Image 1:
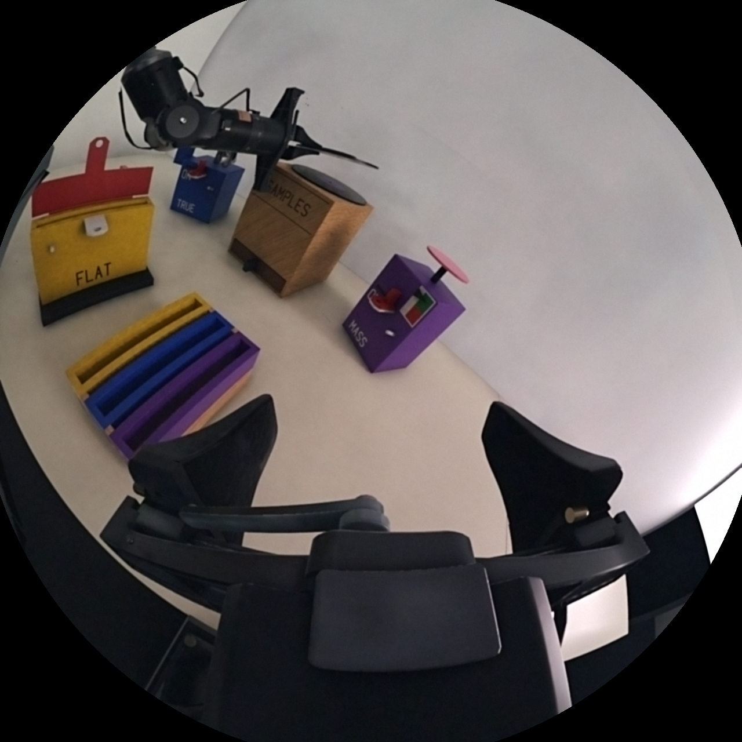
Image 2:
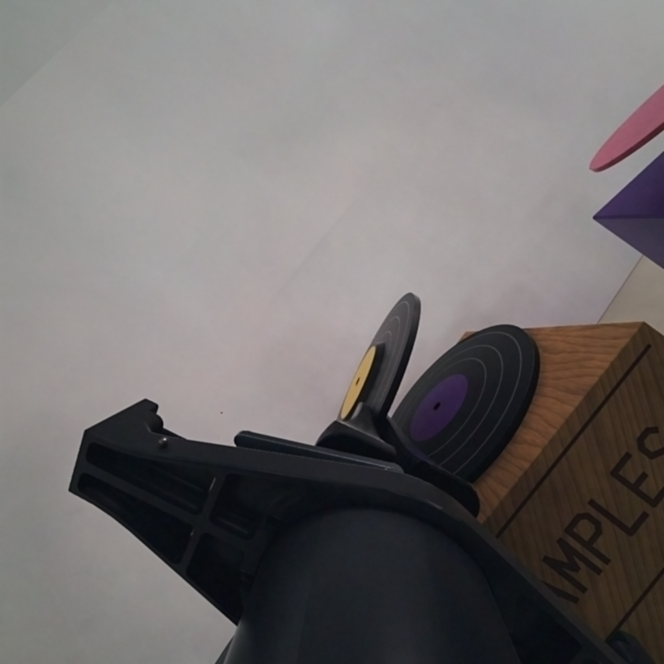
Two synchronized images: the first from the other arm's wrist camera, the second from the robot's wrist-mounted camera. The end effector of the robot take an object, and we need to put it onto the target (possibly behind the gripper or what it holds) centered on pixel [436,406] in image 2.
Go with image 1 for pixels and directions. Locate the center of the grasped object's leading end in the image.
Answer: (337, 156)
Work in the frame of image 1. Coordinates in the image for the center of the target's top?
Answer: (330, 182)
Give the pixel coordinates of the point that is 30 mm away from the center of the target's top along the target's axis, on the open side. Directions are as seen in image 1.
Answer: (339, 168)
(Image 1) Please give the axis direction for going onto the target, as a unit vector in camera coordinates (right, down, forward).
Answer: [-0.55, 0.58, 0.60]
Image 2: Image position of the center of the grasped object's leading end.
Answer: (368, 386)
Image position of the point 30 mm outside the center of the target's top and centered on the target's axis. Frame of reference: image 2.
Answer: (403, 380)
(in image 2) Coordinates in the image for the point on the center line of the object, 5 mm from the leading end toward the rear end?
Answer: (362, 383)
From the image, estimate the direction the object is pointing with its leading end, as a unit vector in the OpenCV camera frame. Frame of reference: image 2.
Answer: [0.90, 0.43, -0.02]
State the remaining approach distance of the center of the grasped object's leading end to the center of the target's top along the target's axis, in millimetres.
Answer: 46 mm
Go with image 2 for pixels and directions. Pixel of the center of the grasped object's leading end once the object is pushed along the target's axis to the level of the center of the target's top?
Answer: (418, 425)
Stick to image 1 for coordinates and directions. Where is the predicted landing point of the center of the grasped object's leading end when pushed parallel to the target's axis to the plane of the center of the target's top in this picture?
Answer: (323, 177)
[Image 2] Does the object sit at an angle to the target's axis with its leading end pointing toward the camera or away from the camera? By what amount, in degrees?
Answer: away, 1°
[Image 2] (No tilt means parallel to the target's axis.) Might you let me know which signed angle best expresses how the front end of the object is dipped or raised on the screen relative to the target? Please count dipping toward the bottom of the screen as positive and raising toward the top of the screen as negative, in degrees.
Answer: -13°
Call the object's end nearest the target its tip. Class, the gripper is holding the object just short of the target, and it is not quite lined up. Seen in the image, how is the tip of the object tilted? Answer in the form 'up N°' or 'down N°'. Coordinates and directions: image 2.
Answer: up 13°
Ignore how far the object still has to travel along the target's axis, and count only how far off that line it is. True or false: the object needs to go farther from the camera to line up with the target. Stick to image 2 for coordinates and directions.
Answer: False
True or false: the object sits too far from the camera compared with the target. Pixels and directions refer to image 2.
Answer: True
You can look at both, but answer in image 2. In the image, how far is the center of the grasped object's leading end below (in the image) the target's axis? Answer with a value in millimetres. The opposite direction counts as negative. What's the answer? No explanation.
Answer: 19
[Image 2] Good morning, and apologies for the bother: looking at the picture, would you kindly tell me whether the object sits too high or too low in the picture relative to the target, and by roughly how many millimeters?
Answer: Too low, by 19 mm
